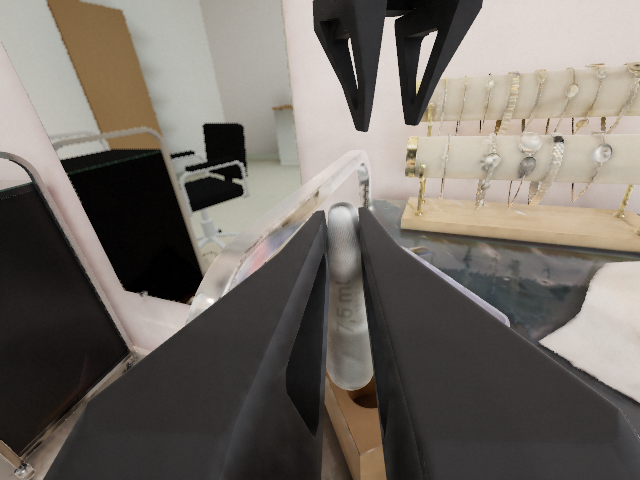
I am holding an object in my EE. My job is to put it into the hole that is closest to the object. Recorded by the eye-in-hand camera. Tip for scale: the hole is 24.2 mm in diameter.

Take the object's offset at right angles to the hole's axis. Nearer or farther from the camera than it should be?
nearer

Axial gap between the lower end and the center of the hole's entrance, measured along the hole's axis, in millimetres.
22.7 mm

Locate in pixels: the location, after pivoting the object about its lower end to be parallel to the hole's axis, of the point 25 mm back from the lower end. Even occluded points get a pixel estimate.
(349, 331)

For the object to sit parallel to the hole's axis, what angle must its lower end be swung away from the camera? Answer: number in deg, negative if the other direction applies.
-7

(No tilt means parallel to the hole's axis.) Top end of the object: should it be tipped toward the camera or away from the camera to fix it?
away

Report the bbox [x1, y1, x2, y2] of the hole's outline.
[346, 366, 391, 408]

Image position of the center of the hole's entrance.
(368, 386)

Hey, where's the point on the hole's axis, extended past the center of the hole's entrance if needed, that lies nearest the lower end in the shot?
(368, 356)

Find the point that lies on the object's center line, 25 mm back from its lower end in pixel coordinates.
(348, 337)

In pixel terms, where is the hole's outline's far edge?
(367, 366)

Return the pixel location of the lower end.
(350, 370)

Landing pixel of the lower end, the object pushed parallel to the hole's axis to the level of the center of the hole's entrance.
(352, 399)

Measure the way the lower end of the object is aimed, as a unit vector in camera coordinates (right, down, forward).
[0.10, 0.82, 0.56]
